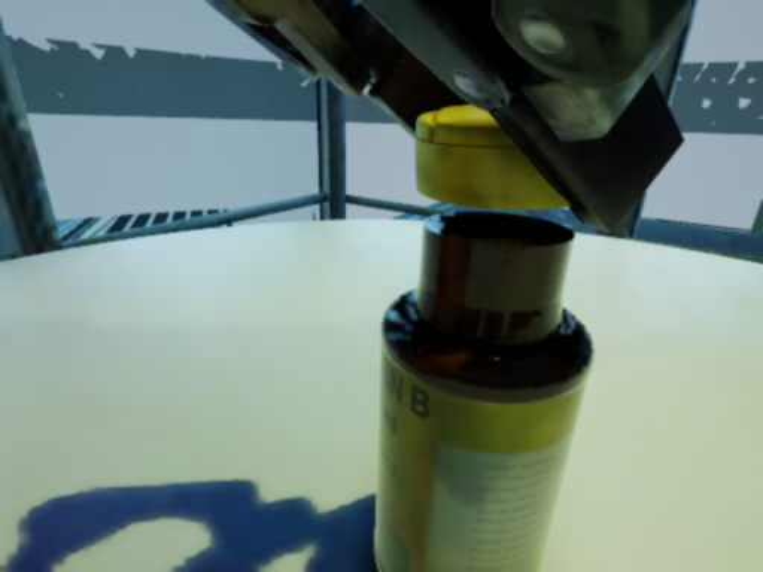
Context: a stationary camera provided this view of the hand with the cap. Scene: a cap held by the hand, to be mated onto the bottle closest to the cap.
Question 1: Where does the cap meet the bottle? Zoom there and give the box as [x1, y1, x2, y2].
[370, 90, 700, 420]
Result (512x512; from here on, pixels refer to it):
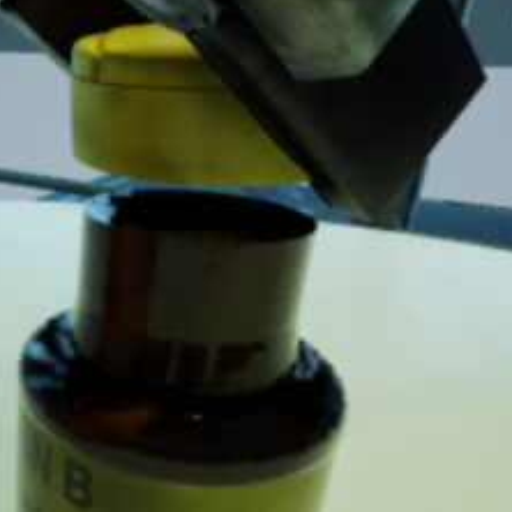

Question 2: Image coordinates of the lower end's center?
[205, 150]

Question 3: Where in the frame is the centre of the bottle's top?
[195, 211]

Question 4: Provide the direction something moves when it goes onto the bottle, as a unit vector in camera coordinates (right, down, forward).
[-0.03, 0.93, 0.37]

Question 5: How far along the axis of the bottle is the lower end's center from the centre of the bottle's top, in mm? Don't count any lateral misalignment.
7.7 mm

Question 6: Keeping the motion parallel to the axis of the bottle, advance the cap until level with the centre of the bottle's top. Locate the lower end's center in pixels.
[198, 201]

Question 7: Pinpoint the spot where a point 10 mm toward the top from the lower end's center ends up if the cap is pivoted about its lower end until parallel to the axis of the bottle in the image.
[214, 79]

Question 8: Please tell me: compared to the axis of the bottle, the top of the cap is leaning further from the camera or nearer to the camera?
Nearer

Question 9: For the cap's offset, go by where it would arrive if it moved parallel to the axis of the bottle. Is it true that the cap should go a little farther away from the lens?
No

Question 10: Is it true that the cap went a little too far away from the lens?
Yes

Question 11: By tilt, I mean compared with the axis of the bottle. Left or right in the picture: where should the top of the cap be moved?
Right

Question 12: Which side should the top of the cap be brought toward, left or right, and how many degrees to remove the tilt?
Right, 1.7°
